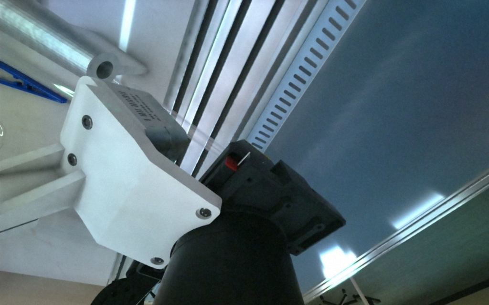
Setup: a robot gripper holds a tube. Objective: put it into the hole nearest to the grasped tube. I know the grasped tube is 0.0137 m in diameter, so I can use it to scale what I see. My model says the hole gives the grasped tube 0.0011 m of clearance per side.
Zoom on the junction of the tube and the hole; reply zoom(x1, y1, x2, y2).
zoom(90, 20, 190, 120)
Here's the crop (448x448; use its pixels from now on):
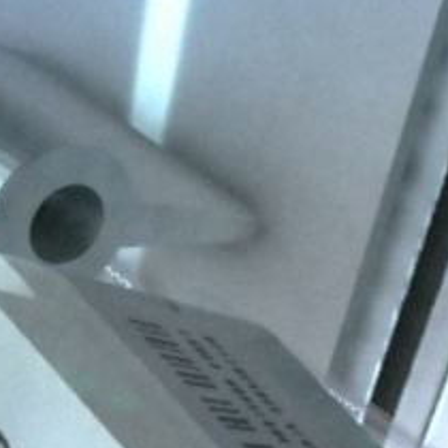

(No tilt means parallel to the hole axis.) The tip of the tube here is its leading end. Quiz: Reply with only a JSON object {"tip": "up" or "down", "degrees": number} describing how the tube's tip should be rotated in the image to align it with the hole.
{"tip": "down", "degrees": 3}

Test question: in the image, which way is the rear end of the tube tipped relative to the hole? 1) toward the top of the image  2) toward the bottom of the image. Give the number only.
2

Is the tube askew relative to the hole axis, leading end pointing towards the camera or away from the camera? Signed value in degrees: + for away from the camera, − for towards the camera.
0

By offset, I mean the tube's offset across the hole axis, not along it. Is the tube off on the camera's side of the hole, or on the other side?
the other side

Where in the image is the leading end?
(183, 312)

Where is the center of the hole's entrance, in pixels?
(68, 225)

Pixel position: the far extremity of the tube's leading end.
(199, 321)

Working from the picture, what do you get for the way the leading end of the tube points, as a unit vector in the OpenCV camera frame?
[-0.76, -0.56, -0.31]

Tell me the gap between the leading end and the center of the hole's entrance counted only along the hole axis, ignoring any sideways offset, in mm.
20.4 mm
